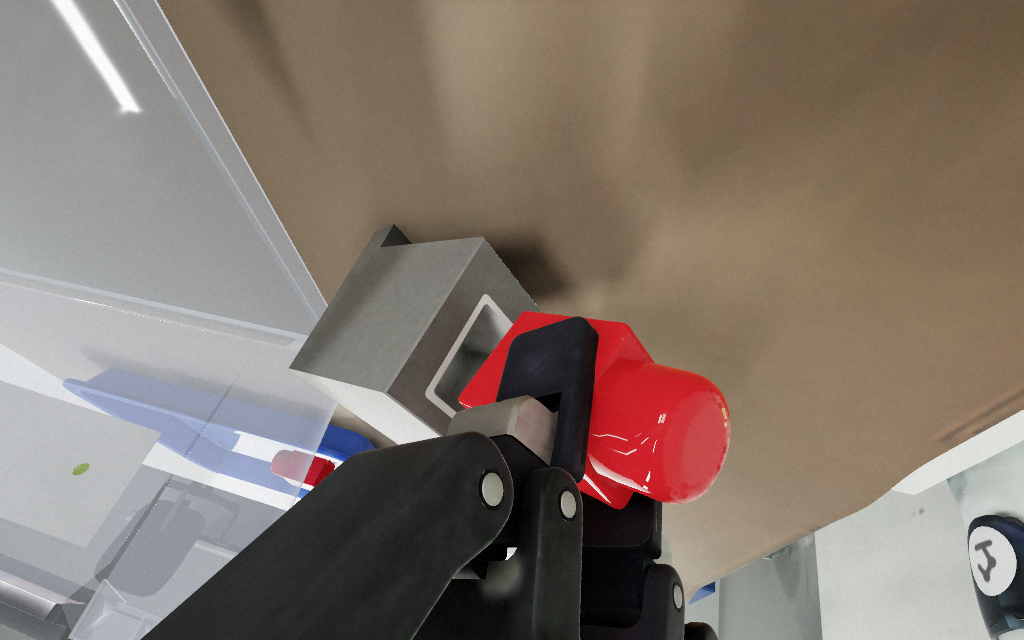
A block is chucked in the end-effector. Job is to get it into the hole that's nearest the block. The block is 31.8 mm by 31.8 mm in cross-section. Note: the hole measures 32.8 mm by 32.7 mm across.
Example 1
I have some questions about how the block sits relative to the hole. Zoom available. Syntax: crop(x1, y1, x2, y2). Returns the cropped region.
crop(320, 90, 860, 630)
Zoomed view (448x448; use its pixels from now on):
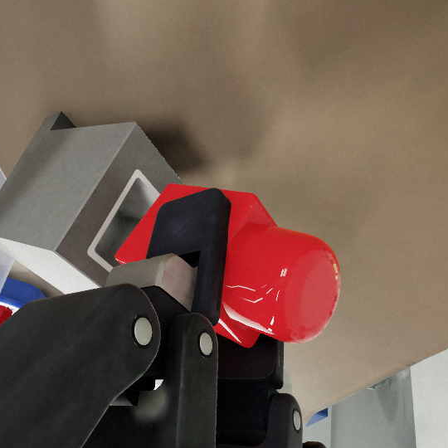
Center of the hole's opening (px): (141, 236)
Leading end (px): (169, 246)
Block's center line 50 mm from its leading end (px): (293, 286)
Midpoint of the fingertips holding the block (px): (224, 236)
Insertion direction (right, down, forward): [-0.73, -0.04, 0.68]
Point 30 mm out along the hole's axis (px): (205, 247)
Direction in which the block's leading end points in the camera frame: [-0.60, -0.09, 0.80]
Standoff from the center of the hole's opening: 18 mm
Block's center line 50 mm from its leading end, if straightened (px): (312, 272)
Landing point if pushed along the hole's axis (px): (133, 239)

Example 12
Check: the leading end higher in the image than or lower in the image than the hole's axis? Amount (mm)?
Lower, 2 mm

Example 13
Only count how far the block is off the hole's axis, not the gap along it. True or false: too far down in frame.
True

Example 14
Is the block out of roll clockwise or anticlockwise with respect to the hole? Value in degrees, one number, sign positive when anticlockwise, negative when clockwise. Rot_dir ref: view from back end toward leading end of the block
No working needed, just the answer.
-3

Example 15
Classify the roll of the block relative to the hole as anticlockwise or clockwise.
Clockwise

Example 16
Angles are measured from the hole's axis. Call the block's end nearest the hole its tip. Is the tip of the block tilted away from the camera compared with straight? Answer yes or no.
yes

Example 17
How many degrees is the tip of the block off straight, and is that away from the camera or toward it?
10°, away from the camera

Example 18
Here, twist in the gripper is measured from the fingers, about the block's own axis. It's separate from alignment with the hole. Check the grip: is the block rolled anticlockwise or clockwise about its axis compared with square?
Clockwise

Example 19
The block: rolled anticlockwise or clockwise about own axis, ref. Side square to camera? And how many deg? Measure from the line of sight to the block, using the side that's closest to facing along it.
Clockwise, 23°

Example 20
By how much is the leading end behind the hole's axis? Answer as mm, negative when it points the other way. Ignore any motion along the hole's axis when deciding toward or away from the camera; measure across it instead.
-4

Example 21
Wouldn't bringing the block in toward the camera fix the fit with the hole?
No
